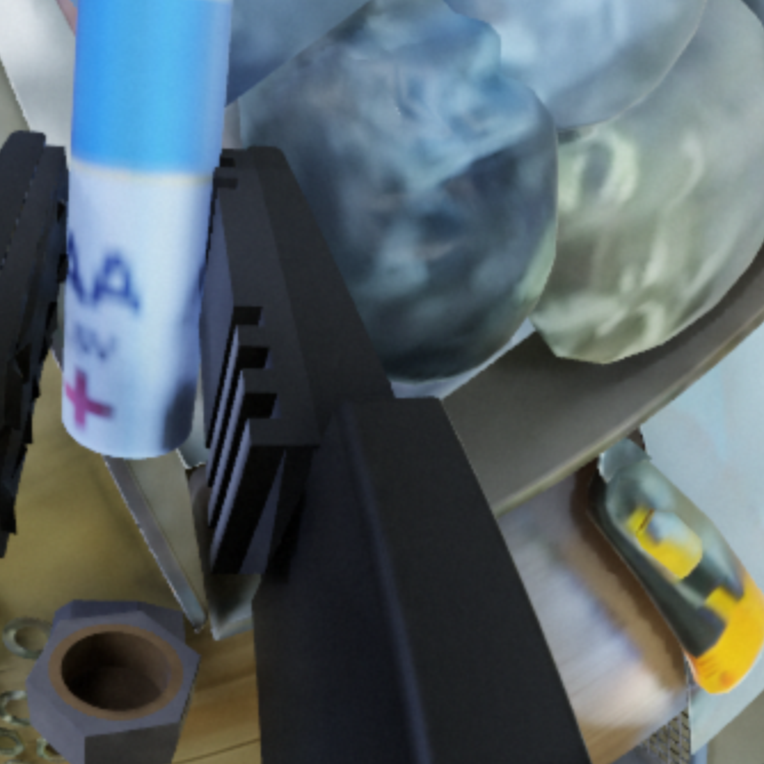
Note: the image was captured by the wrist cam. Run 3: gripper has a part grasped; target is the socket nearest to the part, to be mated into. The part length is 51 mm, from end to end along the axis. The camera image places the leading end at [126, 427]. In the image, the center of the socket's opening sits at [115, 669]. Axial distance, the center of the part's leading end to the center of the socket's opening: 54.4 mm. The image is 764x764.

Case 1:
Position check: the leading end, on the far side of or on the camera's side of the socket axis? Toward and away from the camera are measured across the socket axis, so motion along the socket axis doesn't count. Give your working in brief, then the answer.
Leading end at [126, 427], socket at [115, 669]
Gap along the axis ≈ 54.4 mm
Pushed straight in, it lands at [112, 677]
Its miss has a component of 8.1 px towards the camera
Scale that way ≈ 4.65 px/mm
Offset = 8.1 / 4.65 = 1.7 mm
Final answer: camera's side
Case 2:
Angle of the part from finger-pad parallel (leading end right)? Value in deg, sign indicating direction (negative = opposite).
0
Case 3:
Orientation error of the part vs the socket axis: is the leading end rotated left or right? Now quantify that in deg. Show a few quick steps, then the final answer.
Leading end at [126, 427]
30 mm back along its center line: [144, 177]
If it were straight, that would be at [139, 178]
The difference has a component of 4.9 px right
At about 10.01 px/mm, that's 4.9 / 10.01 = 0.5 mm
Its rear end leans asin(0.5 / 30) = 1° that way, so its leading end points left
Final answer: 1° left
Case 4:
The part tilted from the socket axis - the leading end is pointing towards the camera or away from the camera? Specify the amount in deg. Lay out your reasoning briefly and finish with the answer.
If it were straight, the part would be seen about 54° from end-on
It's seen about 55° from end-on
Its rear end leans 55 - 54 = 1° away from the camera, so its leading end points towards the camera
Final answer: 1° towards
